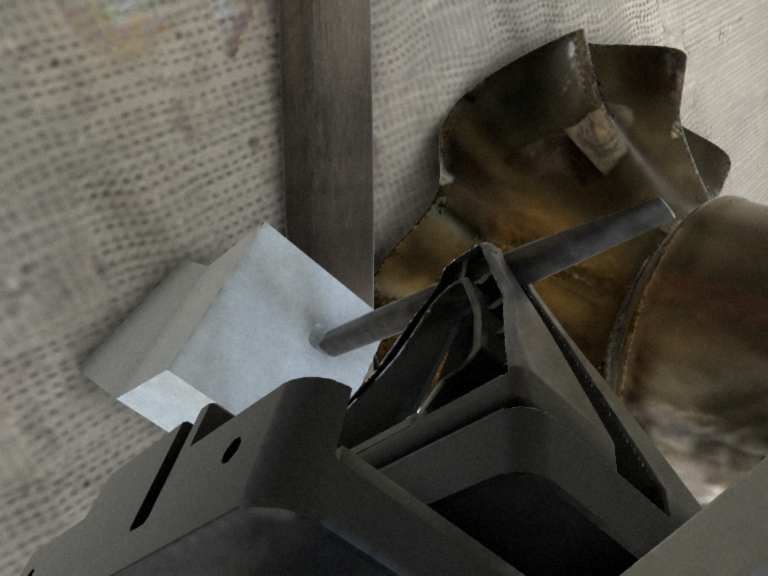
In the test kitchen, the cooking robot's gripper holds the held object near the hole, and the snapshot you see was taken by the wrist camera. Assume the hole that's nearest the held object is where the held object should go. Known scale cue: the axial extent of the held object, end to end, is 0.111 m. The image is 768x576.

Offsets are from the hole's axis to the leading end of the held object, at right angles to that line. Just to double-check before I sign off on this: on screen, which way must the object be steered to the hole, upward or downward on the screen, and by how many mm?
Upward, 2.6 mm

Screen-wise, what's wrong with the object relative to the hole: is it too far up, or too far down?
It's too far down on the screen.

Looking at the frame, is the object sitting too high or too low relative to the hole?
Too low
